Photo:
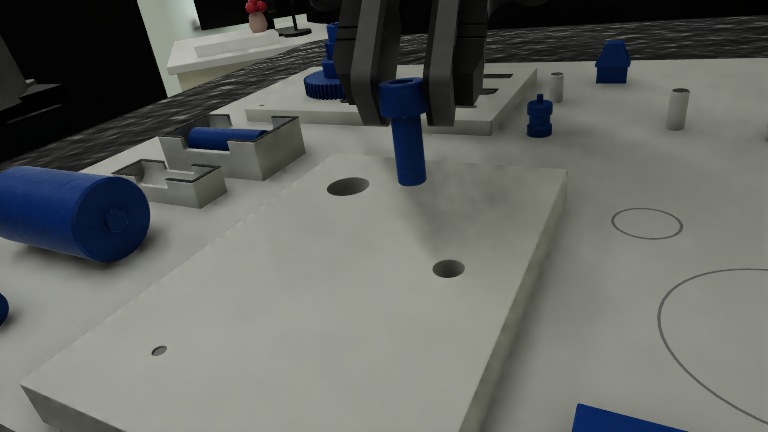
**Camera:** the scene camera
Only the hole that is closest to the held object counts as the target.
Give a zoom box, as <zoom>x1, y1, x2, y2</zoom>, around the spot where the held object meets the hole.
<zoom>210, 0, 530, 320</zoom>
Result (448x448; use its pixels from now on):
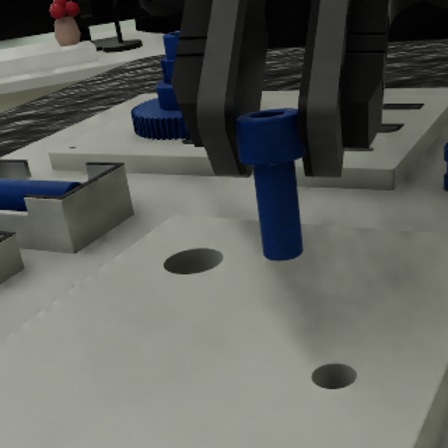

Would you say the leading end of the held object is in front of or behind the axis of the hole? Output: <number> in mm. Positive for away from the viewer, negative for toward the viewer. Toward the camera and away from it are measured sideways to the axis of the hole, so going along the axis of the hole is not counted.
6.0

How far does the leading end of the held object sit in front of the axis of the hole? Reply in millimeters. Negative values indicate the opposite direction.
-6.0
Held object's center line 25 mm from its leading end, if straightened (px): (270, 126)
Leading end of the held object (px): (283, 254)
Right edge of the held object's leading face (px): (303, 252)
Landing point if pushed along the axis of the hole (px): (294, 362)
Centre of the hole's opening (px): (334, 375)
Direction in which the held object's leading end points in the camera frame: [0.12, 0.92, 0.38]

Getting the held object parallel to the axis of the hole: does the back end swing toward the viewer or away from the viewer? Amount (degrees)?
Toward, 5°
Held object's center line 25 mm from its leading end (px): (269, 124)
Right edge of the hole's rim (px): (356, 373)
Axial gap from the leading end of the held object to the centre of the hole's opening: 24.8 mm
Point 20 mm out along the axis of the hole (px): (327, 287)
